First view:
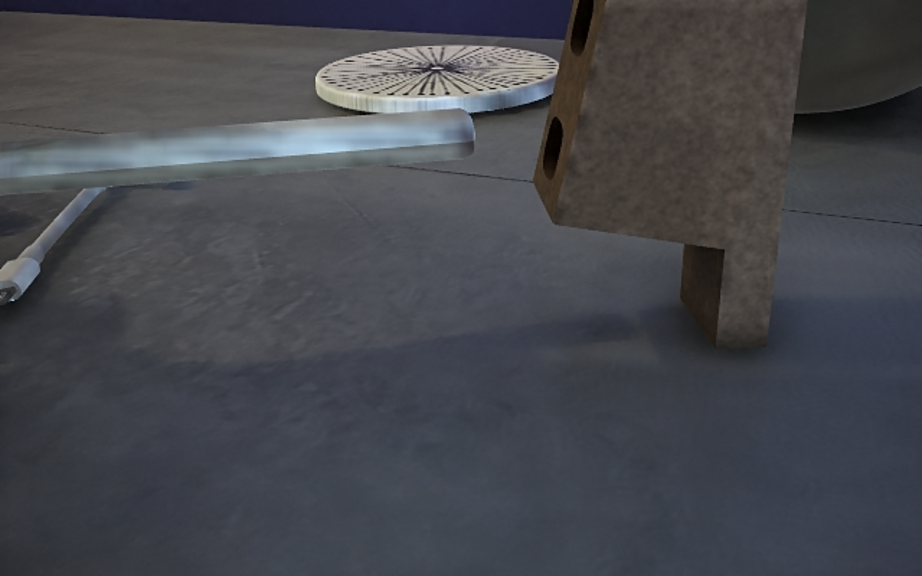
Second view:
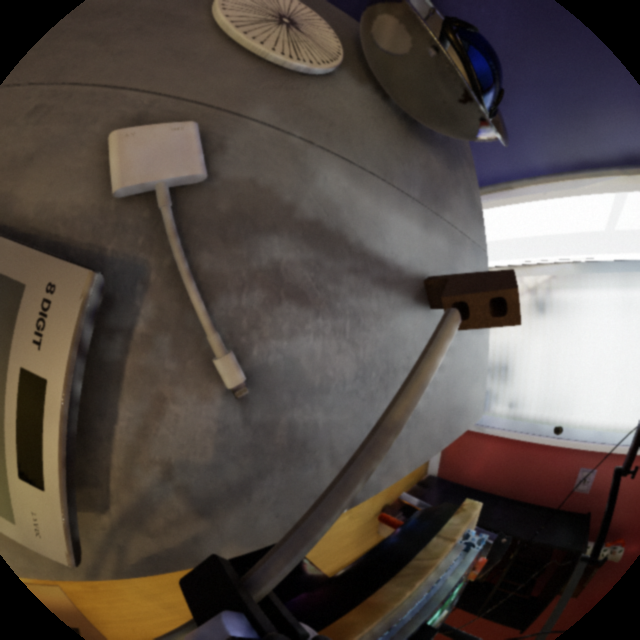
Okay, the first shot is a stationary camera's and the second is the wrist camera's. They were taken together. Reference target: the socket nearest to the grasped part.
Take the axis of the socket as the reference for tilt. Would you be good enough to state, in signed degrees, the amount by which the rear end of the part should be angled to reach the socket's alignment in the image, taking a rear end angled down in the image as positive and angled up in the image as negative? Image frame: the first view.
-14°
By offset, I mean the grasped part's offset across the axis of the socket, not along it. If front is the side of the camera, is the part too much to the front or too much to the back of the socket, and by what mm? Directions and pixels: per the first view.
Too much to the back, 5.4 mm.
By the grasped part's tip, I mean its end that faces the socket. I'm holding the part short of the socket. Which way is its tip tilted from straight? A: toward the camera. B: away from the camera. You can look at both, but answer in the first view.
B
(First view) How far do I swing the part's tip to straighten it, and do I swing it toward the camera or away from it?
5°, toward the camera
